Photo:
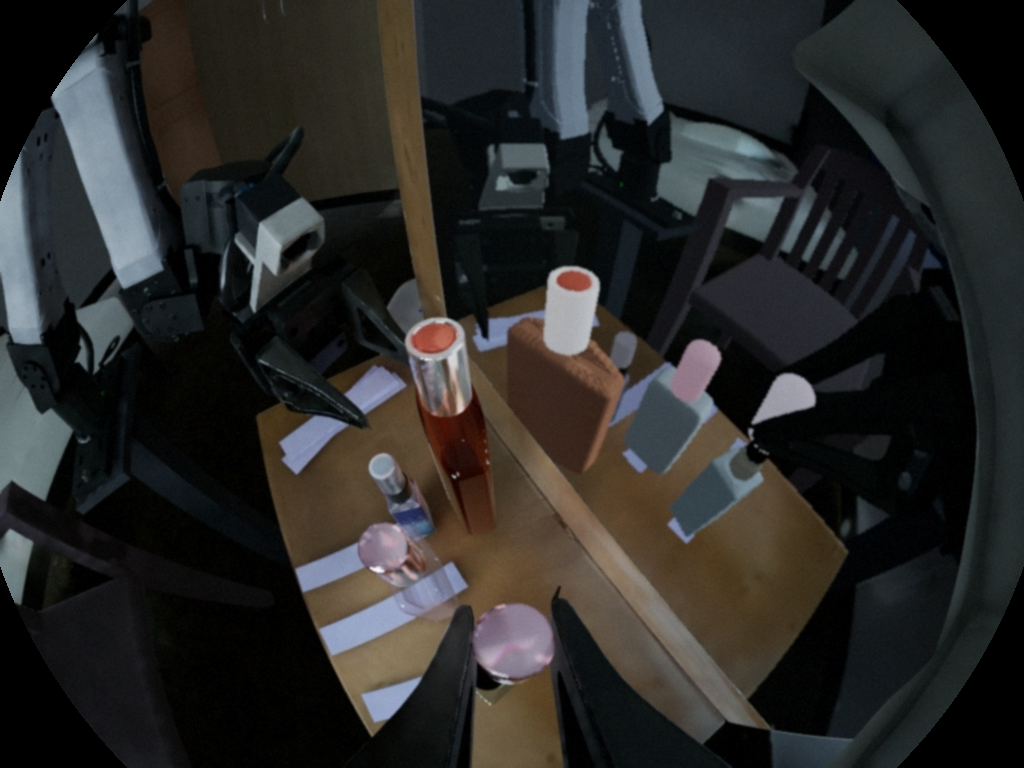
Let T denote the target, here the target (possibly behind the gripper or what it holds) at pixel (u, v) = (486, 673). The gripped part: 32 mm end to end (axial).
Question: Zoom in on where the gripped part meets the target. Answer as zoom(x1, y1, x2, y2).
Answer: zoom(440, 580, 590, 730)
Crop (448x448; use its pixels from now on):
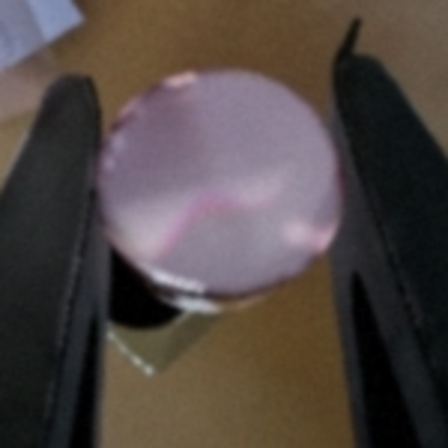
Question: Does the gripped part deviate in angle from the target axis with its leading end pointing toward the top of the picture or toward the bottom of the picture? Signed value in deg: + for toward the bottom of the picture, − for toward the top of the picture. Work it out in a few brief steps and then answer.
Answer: Leading end at [213, 222]
30 mm back along its center line: [220, 180]
If it were straight, that would be at [215, 240]
The difference has a component of 59.1 px toward the top of the picture
At about 12.6 px/mm, that's 59.1 / 12.6 = 4.7 mm
Its tail end leans asin(4.7 / 30) = 9° that way, so its leading end points toward the bottom of the picture
Final answer: 9
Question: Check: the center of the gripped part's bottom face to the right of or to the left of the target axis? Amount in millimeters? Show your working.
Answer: Leading end at [213, 222], target at [139, 280]
Gap along the axis ≈ 13.7 mm
Pushed straight on, it lands at [212, 216]
Its miss has a component of 73.0 px to the right
Scale that way ≈ 9.27 px/mm
Offset = 73.0 / 9.27 = 7.9 mm
Final answer: right, 7.9 mm
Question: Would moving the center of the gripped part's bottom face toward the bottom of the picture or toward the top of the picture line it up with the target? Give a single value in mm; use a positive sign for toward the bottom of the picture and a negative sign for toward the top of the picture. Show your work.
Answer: Leading end at [213, 222], target at [139, 280]
Gap along the axis ≈ 13.7 mm
Pushed straight on, it lands at [212, 216]
Its miss has a component of 64.5 px toward the top of the picture
Scale that way ≈ 8.42 px/mm
Offset = 64.5 / 8.42 = 7.7 mm
Final answer: 7.7
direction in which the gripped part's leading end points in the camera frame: [-0.02, 0.74, 0.67]
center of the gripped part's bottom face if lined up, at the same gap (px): [131, 292]
